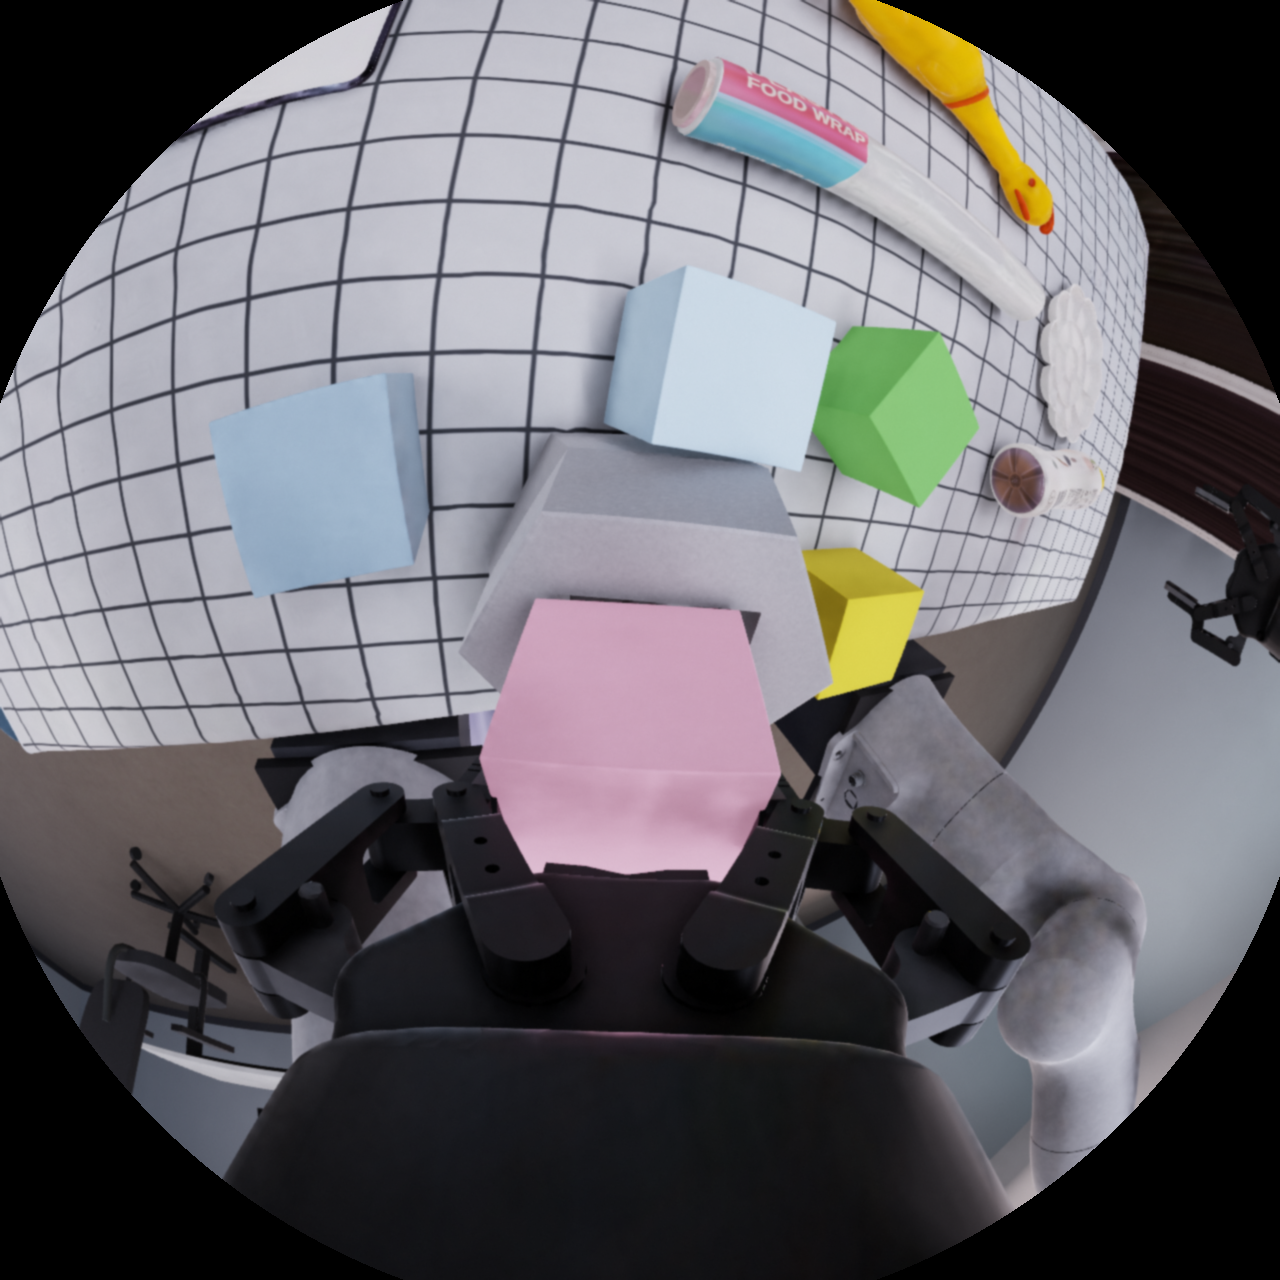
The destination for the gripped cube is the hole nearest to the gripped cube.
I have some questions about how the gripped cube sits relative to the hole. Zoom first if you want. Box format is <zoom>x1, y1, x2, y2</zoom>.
<zoom>340, 450, 800, 910</zoom>
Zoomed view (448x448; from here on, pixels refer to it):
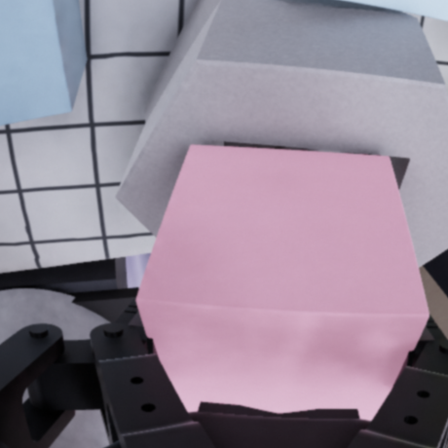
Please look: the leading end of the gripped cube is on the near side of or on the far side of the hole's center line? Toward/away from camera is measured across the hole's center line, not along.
near side
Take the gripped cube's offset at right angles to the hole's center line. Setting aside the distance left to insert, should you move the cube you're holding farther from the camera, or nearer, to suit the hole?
Farther
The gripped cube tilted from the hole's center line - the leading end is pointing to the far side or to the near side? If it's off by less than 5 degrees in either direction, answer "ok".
far side
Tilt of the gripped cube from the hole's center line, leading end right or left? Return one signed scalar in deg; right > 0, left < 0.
-1
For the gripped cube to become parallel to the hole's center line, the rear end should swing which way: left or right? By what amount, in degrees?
1 degree left
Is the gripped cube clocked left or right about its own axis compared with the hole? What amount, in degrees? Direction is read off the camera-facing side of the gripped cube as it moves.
2 degrees left
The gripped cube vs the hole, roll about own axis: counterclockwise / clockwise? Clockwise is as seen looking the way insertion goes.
counterclockwise
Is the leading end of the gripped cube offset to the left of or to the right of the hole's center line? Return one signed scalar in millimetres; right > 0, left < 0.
-6.5
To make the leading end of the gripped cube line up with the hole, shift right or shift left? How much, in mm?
6.5 mm right
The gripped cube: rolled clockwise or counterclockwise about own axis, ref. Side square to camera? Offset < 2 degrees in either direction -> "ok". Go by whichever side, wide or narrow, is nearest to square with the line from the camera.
ok
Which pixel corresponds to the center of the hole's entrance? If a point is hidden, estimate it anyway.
[302, 215]
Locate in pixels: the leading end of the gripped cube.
[285, 225]
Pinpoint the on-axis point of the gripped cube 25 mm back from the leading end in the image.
[283, 272]
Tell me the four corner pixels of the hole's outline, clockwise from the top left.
[210, 140], [410, 158], [369, 269], [217, 258]
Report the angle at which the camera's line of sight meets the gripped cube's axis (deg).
42
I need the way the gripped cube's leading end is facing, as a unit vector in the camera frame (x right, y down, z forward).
[0.02, -0.60, 0.80]
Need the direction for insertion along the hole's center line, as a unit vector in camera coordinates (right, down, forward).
[0.04, -0.72, 0.70]
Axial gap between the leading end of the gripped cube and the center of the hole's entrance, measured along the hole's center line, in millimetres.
10.0 mm
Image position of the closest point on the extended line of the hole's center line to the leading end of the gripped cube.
[301, 234]
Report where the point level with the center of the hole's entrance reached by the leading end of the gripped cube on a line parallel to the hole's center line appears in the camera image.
[286, 206]
